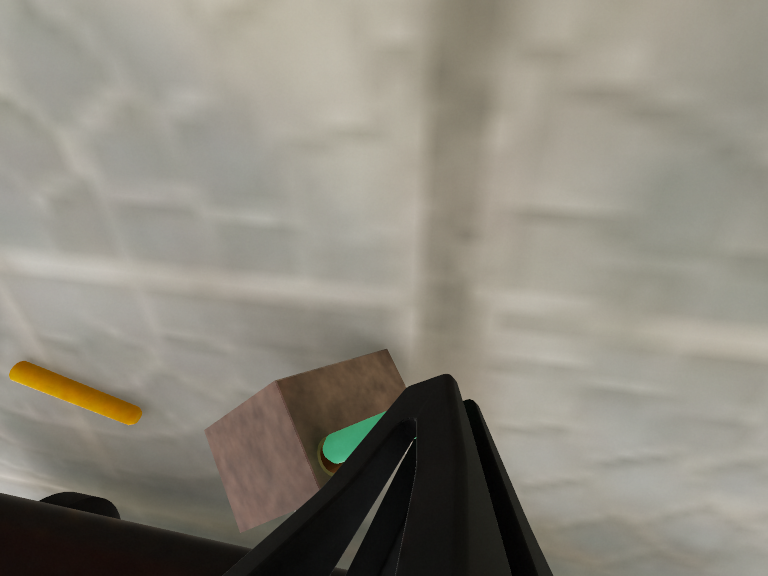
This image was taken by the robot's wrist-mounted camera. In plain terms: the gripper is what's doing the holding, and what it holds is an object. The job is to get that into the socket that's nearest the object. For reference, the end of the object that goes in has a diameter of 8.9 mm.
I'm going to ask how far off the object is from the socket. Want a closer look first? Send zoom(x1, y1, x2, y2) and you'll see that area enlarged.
zoom(280, 390, 380, 490)
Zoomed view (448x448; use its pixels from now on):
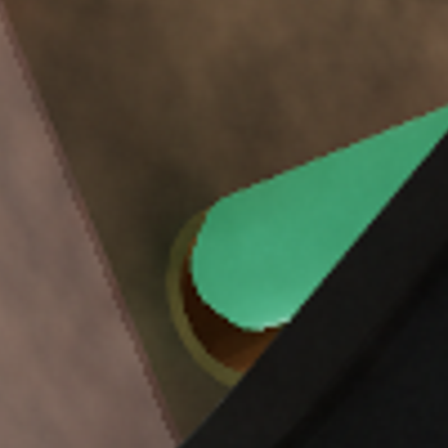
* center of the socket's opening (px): (239, 295)
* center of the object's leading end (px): (220, 271)
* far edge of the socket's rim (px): (288, 270)
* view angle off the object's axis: 47 degrees
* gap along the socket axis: 1 mm
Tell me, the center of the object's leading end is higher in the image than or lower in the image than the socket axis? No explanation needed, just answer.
higher
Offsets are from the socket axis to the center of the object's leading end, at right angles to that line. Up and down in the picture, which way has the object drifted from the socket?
Up
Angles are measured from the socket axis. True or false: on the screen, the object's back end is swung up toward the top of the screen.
False
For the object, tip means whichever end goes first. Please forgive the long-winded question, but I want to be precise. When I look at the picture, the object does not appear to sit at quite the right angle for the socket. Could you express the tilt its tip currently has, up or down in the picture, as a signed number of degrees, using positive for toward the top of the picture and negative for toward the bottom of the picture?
+5°
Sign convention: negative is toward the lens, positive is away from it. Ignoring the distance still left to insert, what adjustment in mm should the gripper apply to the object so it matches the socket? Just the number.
2
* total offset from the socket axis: 3 mm
